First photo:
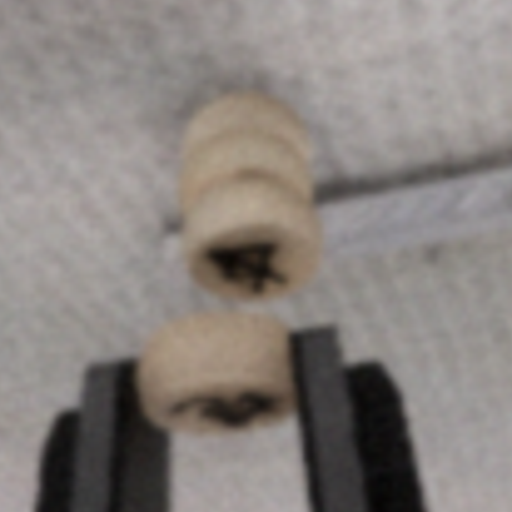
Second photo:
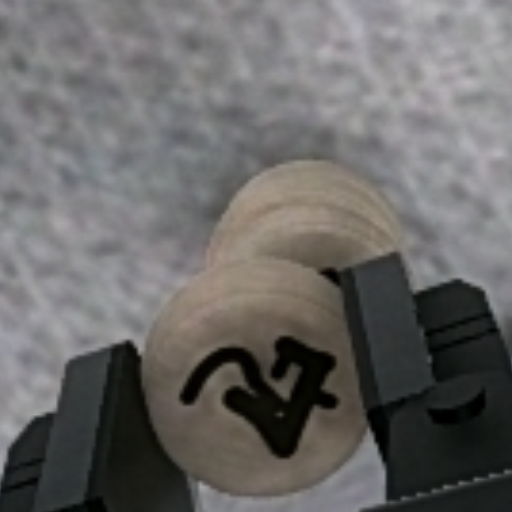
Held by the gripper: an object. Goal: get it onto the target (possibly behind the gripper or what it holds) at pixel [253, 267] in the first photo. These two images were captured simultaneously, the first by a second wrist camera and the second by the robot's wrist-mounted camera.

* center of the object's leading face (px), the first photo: (219, 340)
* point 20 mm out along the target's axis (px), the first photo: (260, 372)
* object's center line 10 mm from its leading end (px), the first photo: (223, 404)
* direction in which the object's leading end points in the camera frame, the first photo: [-0.07, -0.80, 0.59]
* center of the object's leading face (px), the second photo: (258, 351)
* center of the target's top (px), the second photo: (314, 324)
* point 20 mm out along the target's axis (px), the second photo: (317, 388)
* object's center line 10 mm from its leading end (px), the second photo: (261, 397)
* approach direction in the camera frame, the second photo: [0.04, -0.14, 0.99]
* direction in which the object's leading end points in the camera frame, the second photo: [-0.01, -0.26, 0.97]
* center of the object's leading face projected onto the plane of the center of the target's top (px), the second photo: (259, 302)
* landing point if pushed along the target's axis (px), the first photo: (218, 256)
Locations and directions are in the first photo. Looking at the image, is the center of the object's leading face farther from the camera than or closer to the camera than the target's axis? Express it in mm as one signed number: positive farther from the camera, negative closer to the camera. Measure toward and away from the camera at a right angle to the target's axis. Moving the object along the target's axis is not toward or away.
-3
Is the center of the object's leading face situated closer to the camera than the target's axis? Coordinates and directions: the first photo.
yes
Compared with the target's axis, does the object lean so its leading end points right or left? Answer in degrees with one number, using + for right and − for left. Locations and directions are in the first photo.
-1.7
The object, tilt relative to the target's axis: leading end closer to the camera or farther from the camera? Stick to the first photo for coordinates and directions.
closer
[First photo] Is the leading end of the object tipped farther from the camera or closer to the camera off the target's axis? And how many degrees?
closer, 7.3 deg
